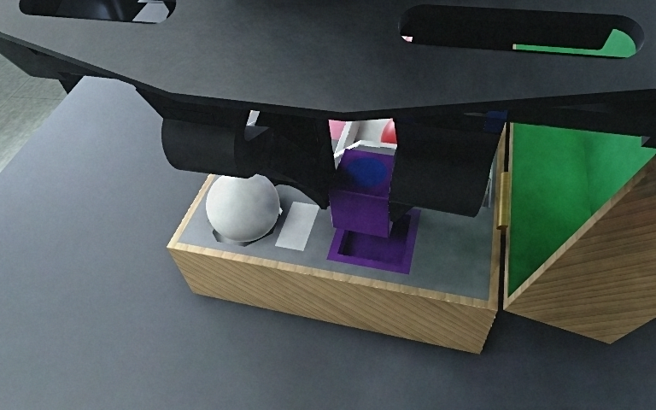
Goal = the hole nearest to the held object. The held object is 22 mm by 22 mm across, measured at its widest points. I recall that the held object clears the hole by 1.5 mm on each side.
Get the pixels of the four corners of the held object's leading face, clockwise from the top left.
(347, 187), (400, 196), (388, 239), (332, 228)
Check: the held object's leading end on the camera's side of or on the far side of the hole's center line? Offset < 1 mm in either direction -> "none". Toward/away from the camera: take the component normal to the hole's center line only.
Far side
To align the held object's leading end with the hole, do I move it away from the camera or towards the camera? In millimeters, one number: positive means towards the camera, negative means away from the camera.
3.7
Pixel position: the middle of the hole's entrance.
(375, 234)
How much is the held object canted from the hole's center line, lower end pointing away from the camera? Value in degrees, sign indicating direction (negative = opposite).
0
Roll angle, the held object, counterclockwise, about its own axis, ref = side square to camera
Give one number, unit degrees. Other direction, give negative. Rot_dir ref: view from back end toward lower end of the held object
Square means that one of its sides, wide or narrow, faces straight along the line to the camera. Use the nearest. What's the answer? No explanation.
-16
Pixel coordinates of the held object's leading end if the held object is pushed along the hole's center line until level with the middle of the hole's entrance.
(367, 226)
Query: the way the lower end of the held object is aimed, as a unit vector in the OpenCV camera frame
[0.08, 0.65, 0.75]
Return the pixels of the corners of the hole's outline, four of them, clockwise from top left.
(352, 205), (412, 215), (400, 265), (336, 253)
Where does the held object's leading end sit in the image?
(367, 211)
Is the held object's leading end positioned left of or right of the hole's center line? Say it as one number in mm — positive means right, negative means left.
-3.0
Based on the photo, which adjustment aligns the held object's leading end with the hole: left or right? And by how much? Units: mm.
Right, 3.0 mm
